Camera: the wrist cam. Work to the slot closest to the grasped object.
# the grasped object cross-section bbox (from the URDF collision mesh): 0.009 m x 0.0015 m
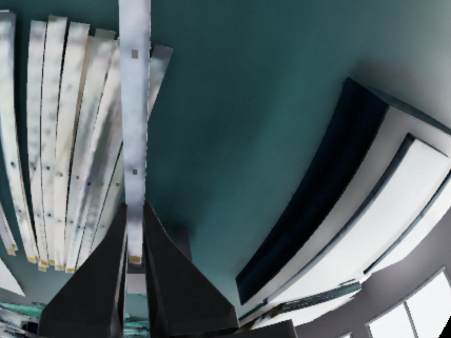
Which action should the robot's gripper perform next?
Tilt the grasped object's tail end 3° further from the camera, pivoting on its leading end. Roll it 5° anticlockwise, as seen from its tail end. Shift the grasped object 3.8 mm to the right. Then slide it straight in.
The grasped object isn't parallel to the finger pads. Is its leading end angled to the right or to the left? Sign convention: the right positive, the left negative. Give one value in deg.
0
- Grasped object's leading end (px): (134, 263)
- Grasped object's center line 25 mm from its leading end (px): (135, 247)
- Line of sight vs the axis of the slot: 27°
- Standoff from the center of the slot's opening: 3.8 mm
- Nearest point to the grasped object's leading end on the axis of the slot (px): (140, 263)
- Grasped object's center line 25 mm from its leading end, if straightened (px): (134, 245)
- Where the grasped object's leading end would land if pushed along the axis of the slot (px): (134, 265)
